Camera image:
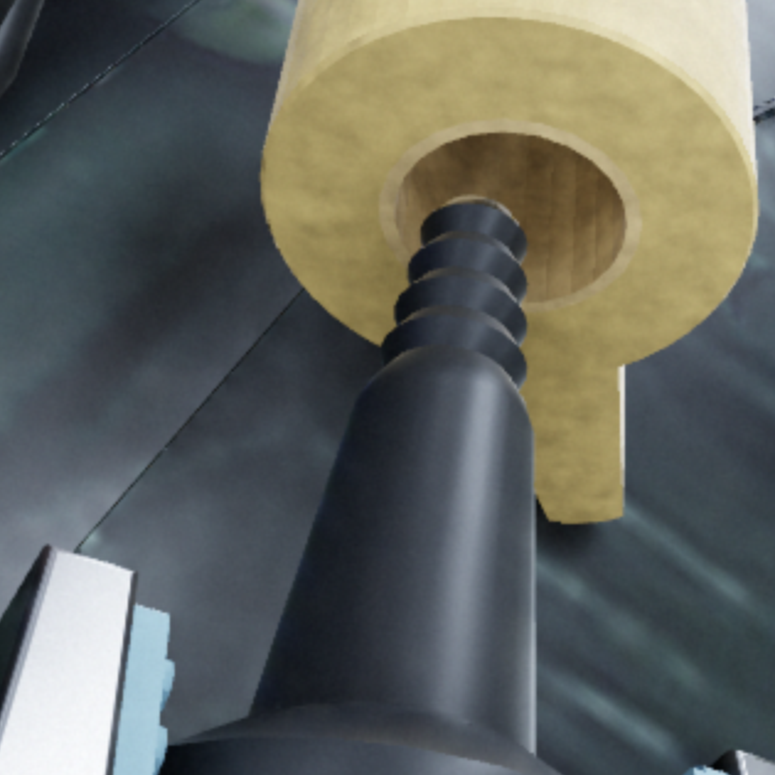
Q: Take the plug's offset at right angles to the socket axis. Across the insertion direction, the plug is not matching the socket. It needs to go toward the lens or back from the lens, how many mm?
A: Back from the lens, 3.3 mm.
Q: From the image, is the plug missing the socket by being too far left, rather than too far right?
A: Yes
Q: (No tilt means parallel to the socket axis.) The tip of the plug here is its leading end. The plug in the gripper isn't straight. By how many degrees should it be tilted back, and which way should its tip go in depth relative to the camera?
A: 3°, tip away from the camera
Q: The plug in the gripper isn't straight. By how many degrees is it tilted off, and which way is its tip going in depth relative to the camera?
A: 3°, tip toward the camera
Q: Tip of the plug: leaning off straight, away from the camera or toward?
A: Toward
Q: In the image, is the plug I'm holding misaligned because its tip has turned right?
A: Yes
